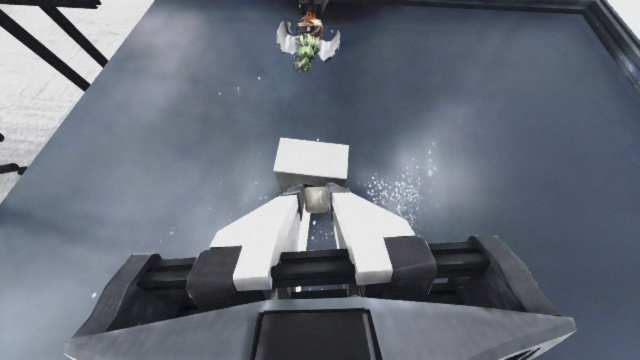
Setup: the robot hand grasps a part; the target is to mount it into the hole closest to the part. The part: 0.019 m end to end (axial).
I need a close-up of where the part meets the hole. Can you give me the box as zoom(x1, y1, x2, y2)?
zoom(280, 140, 380, 240)
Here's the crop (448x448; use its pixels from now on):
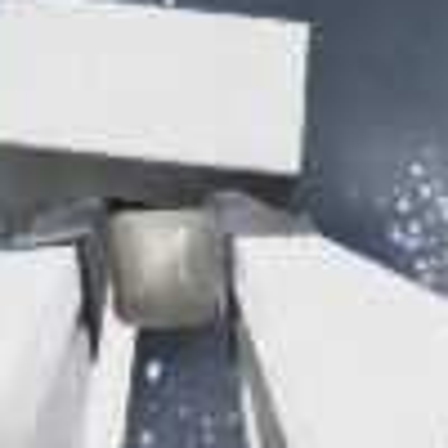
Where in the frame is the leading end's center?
(159, 214)
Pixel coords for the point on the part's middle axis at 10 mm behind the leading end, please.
(162, 269)
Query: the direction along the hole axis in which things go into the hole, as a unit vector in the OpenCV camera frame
[0.10, -0.90, 0.41]
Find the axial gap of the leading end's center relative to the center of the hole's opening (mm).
3.9
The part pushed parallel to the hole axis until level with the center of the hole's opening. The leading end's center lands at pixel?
(162, 194)
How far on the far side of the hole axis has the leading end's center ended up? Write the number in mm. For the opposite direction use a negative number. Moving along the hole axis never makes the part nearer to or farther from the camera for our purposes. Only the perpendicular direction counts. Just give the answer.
-10.6
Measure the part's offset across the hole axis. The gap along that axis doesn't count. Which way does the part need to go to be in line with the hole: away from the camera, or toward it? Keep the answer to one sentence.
It needs to go away from the camera.
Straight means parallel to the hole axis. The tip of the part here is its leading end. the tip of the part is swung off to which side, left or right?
left
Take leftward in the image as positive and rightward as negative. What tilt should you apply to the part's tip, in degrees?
-8.8°
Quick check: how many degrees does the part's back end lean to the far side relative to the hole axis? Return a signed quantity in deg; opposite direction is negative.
-0.1
